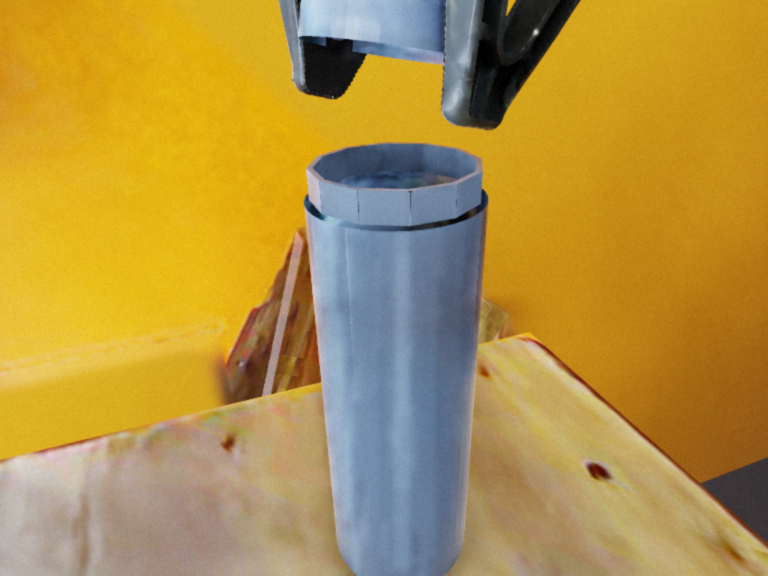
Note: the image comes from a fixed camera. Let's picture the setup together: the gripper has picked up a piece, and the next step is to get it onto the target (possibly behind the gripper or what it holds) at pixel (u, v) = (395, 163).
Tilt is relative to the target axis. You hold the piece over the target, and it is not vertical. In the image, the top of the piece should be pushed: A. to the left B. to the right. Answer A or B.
A
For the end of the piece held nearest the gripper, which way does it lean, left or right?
right
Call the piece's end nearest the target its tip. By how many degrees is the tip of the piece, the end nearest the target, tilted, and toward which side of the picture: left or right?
9° to the left
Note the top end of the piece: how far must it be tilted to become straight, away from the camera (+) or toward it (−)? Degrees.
-9°
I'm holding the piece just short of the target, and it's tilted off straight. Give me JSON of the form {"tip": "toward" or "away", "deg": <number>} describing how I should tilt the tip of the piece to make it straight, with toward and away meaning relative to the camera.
{"tip": "away", "deg": 9}
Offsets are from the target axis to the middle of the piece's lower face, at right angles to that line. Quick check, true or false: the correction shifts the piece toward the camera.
True
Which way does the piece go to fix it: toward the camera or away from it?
Toward the camera, 3.7 mm.
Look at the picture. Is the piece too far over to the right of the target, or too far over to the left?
right
